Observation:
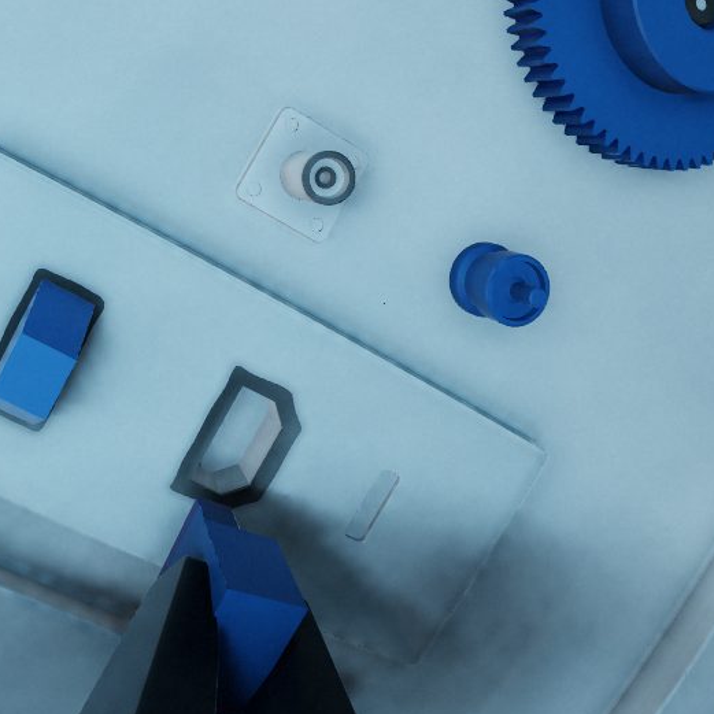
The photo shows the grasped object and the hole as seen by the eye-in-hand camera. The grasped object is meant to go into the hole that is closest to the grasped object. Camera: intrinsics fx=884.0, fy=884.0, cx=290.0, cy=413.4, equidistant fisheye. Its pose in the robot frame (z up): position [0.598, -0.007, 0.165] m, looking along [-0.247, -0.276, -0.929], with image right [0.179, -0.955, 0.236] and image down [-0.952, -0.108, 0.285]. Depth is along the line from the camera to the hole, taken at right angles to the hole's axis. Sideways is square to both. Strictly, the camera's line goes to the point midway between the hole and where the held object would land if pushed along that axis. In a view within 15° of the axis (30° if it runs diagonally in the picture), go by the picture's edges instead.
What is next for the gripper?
Tilt the grasped object's tail end 9 degrees toward the viewer, pivoting on its leading end. Shift the grasped object 13.0 mm to the right and 6.9 mm toward the viewer. Then push it straight in.
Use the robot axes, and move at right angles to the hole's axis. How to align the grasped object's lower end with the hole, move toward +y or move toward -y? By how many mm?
7.6 mm -y
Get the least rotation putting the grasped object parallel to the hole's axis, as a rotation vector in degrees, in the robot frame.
[-3, 9, 0]
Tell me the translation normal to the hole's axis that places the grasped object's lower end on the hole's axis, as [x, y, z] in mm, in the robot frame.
[12.6, -7.6, 0.0]
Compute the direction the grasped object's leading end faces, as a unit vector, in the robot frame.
[0.15, 0.06, -0.99]
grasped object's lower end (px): (197, 546)
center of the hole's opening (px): (241, 446)
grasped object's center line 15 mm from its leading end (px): (216, 605)
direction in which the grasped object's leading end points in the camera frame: [-0.26, -0.43, 0.86]
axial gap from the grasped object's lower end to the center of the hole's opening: 14.0 mm
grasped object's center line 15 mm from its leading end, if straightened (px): (213, 592)
